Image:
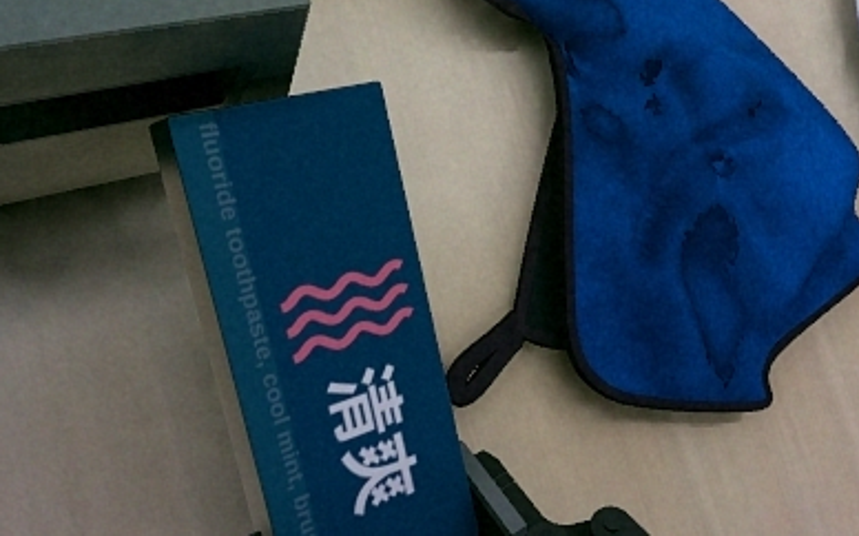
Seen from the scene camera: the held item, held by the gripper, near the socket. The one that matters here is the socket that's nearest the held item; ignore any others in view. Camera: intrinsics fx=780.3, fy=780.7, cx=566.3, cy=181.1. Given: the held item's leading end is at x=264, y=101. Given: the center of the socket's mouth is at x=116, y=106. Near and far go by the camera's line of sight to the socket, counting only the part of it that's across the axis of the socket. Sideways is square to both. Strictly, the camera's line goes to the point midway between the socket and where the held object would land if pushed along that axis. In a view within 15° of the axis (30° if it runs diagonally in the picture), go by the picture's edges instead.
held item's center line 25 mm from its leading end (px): x=286, y=193
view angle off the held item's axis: 88°
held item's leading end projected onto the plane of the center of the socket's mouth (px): x=259, y=85
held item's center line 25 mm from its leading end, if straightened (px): x=290, y=191
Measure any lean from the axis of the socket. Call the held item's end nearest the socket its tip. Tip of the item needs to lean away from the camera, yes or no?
Yes
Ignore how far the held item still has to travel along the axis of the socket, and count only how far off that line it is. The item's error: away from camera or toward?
Away from the camera.
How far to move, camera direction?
5.0 mm toward the camera.
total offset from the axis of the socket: 33.8 mm
